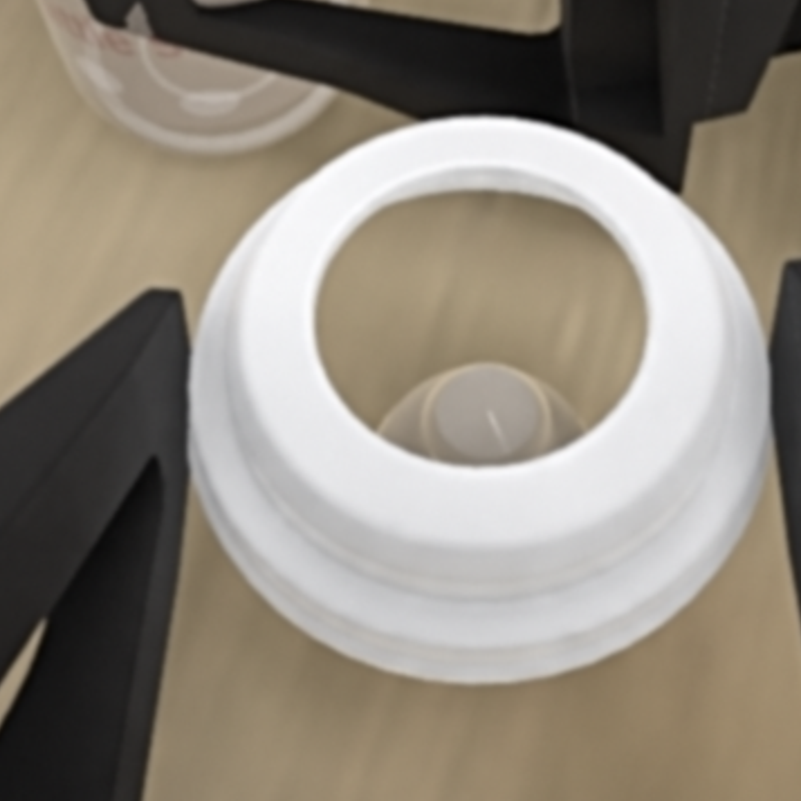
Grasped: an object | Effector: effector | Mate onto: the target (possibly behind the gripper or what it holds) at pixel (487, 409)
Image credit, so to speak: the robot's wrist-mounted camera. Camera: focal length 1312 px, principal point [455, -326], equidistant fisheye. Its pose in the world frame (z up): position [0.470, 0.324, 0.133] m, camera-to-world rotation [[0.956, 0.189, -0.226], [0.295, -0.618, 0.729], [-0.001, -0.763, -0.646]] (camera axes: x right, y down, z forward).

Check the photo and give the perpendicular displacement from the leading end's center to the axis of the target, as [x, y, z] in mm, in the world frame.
[0.3, 1.8, 0.0]
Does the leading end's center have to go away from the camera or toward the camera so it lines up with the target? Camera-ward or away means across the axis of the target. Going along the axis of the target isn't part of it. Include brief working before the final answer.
Leading end at [478, 408], target at [487, 409]
Gap along the axis ≈ 5.6 mm
Pushed straight on, it lands at [478, 425]
Its miss has a component of 16.6 px toward the camera
Scale that way ≈ 9.79 px/mm
Offset = 16.6 / 9.79 = 1.7 mm
Answer: Away
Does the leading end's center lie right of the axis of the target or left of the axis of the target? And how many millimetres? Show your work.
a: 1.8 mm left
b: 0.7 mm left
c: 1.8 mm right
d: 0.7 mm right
Leading end at [478, 408], target at [487, 409]
Gap along the axis ≈ 5.6 mm
Pushed straight on, it lands at [478, 425]
Its miss has a component of 7.9 px left
Scale that way ≈ 10.81 px/mm
Offset = 7.9 / 10.81 = 0.7 mm
Answer: b
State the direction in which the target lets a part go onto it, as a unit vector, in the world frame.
[0.00, 0.00, -1.00]
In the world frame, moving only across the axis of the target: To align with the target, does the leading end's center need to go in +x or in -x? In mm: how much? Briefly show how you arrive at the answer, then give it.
Move right ≈ 0.7 mm, along [0.97, 0.24, 0.00]
Move away from the camera ≈ 1.7 mm, along [-0.24, 0.97, 0.00]
x: 0.7 × 0.97 + 1.7 × -0.24 = 0.3 mm
Answer: +x, 0.3 mm
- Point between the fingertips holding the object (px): [480, 336]
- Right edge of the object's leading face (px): [766, 410]
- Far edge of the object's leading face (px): [492, 165]
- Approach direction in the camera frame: [0.00, 0.76, 0.65]
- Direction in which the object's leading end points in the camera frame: [0.00, 0.77, 0.64]
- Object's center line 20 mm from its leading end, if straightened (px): [482, 330]
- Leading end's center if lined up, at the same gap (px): [488, 391]
